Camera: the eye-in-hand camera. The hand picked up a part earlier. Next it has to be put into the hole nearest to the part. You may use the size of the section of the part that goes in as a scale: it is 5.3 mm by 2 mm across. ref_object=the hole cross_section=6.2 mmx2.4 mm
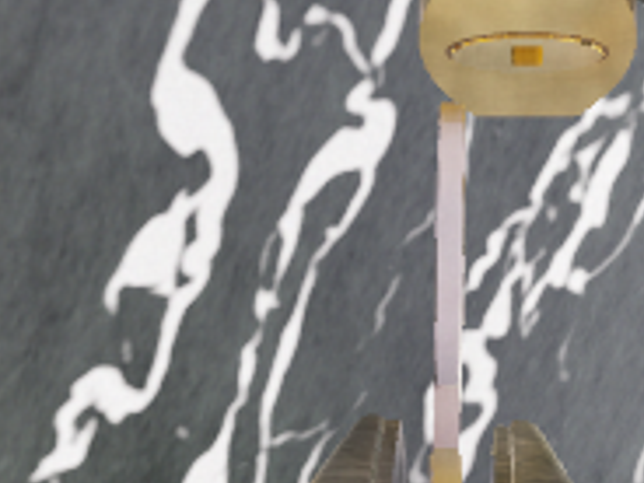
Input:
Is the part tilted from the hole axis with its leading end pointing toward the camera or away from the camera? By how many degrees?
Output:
away, 1°

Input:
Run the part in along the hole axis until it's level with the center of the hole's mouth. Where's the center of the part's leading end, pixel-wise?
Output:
x=452, y=55

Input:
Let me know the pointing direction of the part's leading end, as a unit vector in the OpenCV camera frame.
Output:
[0.02, -0.99, 0.15]

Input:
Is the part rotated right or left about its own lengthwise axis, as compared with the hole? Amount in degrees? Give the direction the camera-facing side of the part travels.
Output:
right, 1°

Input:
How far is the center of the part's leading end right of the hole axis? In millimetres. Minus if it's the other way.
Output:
-5.4

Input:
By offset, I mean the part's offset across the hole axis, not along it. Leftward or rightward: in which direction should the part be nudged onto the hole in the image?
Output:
Rightward

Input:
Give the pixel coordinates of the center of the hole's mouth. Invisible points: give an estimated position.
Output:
x=527, y=55

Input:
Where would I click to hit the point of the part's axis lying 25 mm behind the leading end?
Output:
x=446, y=450

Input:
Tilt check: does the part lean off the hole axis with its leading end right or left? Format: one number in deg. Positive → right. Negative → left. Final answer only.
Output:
+1

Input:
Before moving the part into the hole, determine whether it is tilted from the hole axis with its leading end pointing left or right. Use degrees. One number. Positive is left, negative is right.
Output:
-1

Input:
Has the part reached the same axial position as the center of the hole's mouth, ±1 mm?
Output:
no

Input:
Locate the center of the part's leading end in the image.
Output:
x=452, y=104
